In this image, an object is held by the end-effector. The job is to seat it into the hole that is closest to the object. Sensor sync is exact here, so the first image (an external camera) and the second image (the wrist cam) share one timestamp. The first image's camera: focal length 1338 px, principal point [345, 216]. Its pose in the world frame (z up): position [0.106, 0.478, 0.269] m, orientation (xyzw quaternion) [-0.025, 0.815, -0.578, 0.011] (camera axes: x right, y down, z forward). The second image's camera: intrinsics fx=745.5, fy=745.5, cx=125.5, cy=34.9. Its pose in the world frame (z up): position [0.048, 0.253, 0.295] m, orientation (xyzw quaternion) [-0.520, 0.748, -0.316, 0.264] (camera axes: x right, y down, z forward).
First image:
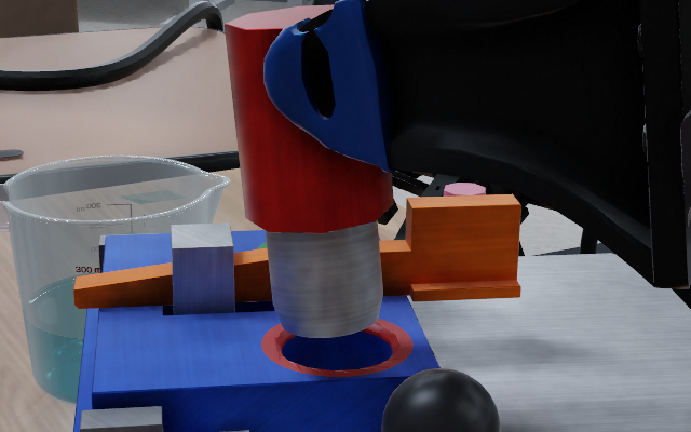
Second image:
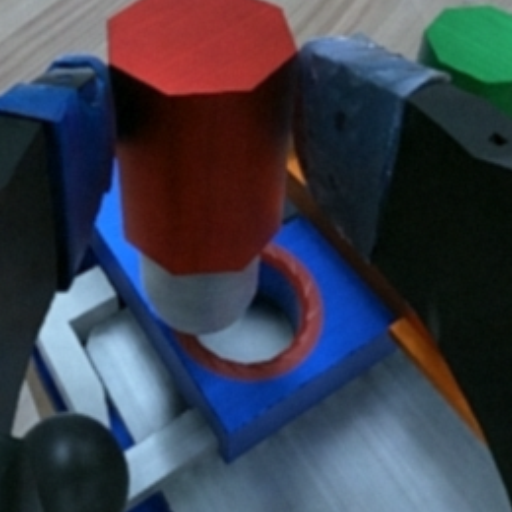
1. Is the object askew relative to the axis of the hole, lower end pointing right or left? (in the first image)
Right
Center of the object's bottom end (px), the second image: [198, 289]
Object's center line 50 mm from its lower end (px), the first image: [308, 84]
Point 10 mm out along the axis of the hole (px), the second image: [245, 277]
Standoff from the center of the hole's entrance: 9.7 mm
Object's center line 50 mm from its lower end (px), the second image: [198, 100]
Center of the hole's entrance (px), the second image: [243, 302]
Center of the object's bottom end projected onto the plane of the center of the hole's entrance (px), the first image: [329, 362]

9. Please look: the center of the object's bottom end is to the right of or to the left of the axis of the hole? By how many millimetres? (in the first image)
Left, 1.5 mm

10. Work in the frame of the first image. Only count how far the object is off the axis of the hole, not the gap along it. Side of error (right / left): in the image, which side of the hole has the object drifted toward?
Left

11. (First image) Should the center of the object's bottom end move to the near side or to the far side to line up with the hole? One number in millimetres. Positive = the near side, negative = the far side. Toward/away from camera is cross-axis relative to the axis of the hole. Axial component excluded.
-9.7

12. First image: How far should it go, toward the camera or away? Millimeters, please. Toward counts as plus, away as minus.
-9.7 mm
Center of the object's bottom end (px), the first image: [330, 320]
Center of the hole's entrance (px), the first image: [337, 343]
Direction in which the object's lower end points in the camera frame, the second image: [0.06, 0.81, 0.58]
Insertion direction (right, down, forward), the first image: [-0.01, 0.94, 0.33]
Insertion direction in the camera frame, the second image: [0.07, 0.75, 0.66]
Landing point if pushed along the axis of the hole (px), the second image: [198, 314]
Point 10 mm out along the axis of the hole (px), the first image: [337, 300]

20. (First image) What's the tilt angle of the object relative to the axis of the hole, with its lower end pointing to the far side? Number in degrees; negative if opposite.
-3

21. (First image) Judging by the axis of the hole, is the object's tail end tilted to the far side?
Yes
